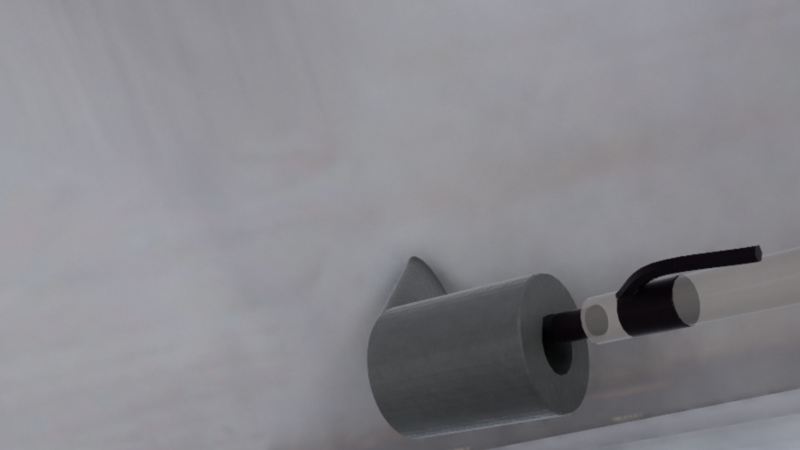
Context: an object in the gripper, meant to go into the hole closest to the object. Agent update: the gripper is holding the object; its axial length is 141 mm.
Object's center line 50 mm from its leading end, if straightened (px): (773, 284)
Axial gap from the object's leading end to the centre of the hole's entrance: 3 mm
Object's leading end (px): (560, 328)

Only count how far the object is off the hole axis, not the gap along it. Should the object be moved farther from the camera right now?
Yes

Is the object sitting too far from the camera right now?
No

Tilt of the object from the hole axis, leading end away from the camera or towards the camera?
Away

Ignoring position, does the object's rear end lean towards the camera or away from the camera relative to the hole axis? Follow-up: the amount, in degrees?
Towards, 11°
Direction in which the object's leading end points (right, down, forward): [-0.75, 0.18, 0.64]
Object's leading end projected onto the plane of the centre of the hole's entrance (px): (547, 331)
